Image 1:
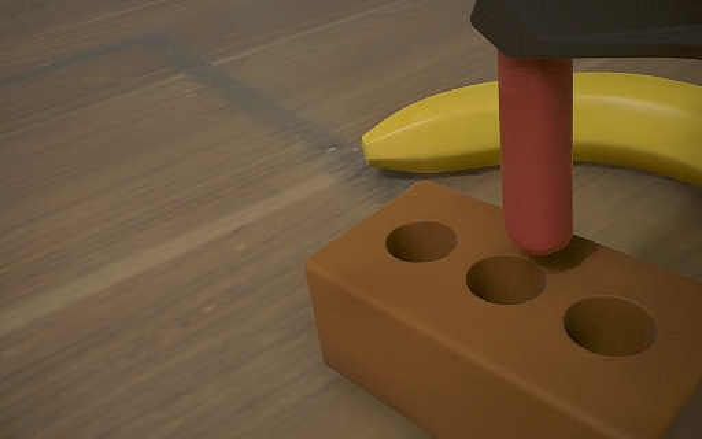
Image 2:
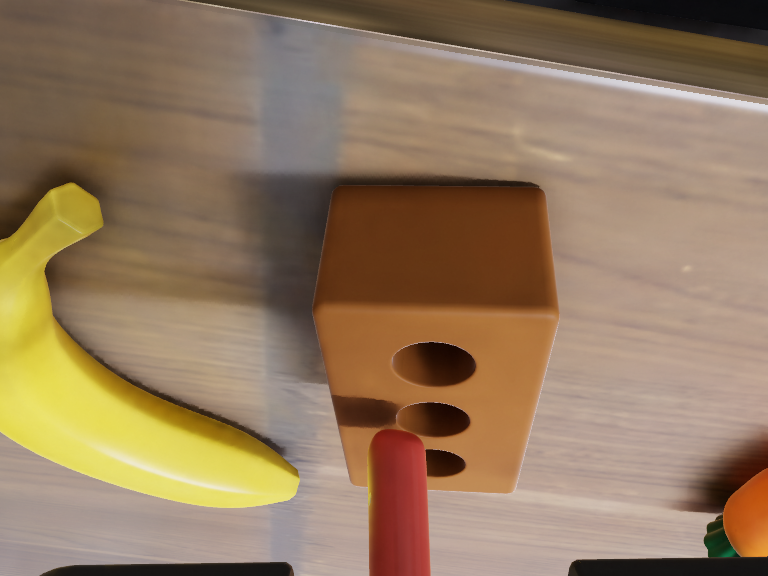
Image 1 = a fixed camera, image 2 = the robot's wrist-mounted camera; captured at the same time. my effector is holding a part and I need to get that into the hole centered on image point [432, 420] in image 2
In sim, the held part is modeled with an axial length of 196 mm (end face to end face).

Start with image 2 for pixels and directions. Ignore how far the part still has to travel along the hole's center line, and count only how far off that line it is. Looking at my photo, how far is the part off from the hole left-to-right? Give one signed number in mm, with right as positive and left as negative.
-9.6 mm
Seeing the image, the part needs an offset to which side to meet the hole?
The right
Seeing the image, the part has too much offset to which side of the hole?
The left
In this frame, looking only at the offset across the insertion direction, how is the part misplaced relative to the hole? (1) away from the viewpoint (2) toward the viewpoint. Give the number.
2
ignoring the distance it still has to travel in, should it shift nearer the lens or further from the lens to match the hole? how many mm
further from the lens, 2.6 mm
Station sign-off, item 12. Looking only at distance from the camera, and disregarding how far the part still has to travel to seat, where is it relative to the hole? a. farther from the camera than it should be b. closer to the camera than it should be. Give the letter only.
b
